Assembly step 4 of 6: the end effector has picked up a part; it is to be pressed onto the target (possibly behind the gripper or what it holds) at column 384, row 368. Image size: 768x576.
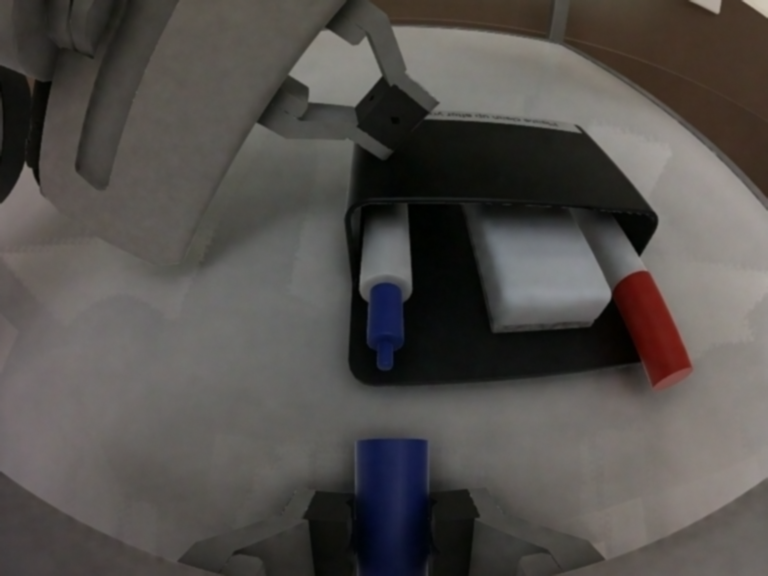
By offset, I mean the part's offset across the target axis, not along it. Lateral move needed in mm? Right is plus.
-1.7 mm

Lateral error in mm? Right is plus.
1.7 mm

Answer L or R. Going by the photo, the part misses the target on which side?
R

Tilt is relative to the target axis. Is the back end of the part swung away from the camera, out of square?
Yes
